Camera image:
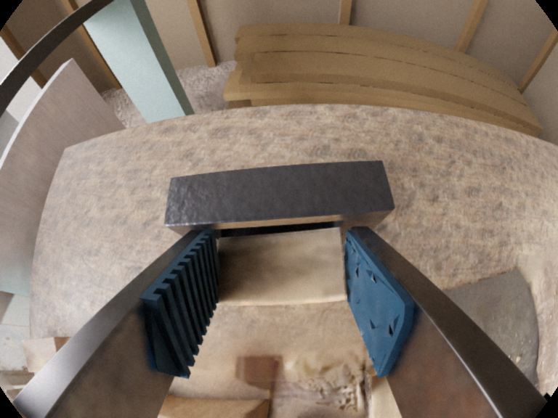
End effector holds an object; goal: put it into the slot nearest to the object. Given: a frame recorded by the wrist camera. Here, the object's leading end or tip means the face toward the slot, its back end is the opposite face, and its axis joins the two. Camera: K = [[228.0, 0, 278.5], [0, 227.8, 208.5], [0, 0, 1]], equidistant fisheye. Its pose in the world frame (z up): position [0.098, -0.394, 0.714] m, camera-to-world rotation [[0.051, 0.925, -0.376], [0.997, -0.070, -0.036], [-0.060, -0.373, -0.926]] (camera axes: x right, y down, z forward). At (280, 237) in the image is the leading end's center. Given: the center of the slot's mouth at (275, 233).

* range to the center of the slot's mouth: 8.2 cm
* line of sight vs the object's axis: 74 degrees
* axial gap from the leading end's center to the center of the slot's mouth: 1 mm
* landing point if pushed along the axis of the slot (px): (280, 234)
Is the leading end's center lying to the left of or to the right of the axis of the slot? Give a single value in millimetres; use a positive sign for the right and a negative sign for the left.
2
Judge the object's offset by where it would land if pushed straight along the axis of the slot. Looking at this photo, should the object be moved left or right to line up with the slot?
It should be moved left.
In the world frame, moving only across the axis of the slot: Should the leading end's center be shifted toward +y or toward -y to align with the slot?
-y
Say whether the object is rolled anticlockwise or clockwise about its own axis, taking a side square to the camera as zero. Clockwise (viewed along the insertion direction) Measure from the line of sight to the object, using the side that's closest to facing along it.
anticlockwise
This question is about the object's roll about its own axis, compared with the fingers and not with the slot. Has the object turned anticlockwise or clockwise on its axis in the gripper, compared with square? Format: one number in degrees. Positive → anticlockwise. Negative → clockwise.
10
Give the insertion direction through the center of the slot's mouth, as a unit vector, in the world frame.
[-1.00, 0.00, 0.00]
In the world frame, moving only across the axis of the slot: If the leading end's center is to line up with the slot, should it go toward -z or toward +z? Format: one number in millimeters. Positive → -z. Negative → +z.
-3
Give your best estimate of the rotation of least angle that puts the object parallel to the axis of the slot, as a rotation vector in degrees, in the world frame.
[0, 1, 1]
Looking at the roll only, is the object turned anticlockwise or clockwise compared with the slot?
anticlockwise
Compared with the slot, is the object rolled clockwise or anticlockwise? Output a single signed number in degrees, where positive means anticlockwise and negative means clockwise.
7
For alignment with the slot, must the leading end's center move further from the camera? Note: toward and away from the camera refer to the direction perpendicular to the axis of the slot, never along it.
no
